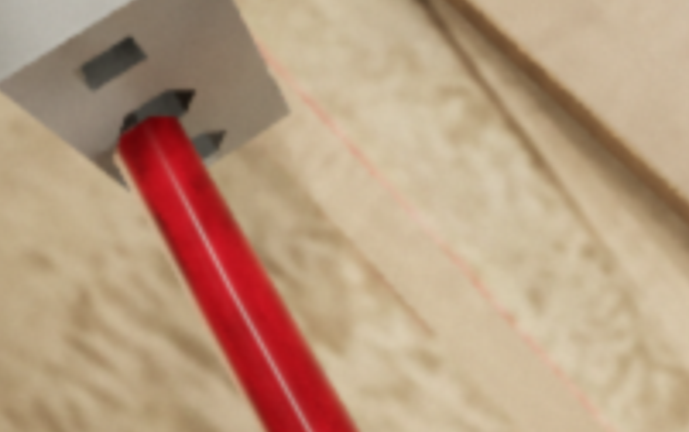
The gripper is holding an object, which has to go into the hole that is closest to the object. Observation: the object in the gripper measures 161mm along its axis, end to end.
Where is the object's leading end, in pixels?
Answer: (141, 131)
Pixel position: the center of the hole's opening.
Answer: (156, 114)
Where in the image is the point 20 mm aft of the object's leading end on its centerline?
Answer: (216, 265)
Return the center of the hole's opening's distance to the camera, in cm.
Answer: 13.9 cm
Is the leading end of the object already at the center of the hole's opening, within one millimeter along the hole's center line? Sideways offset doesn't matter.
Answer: Yes
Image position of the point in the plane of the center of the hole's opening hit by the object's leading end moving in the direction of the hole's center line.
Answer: (140, 129)
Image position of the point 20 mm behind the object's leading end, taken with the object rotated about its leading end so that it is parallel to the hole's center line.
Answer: (214, 266)
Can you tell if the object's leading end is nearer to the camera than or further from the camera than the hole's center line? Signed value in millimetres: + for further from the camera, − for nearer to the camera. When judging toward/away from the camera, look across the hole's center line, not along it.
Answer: 2
